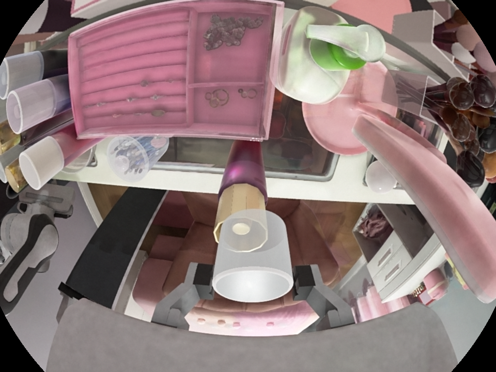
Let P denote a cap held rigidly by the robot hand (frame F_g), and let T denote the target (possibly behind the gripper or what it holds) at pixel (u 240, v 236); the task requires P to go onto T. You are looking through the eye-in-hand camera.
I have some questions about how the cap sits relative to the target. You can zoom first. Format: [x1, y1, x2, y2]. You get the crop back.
[170, 180, 310, 320]
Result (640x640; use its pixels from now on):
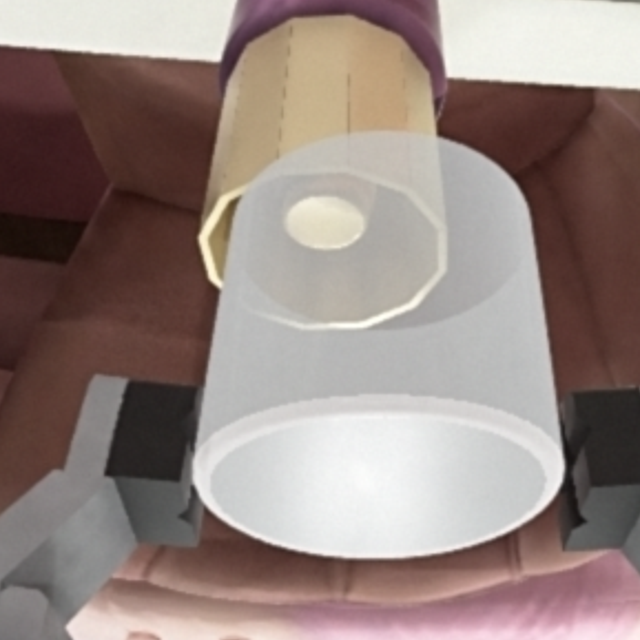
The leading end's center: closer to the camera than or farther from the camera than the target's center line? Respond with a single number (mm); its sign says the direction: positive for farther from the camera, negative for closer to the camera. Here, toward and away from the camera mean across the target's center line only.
-7
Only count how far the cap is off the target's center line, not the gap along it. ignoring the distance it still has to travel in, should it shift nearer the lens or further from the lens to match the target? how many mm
further from the lens, 7 mm
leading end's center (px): (381, 241)
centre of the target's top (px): (323, 256)
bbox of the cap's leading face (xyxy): [233, 129, 530, 329]
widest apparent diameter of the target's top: 247 px
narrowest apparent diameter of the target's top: 163 px
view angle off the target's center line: 49°
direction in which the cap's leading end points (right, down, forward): [0.02, -0.56, 0.83]
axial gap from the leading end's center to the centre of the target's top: 3 mm
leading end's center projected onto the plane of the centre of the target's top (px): (381, 228)
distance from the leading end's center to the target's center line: 12 mm
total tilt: 1°
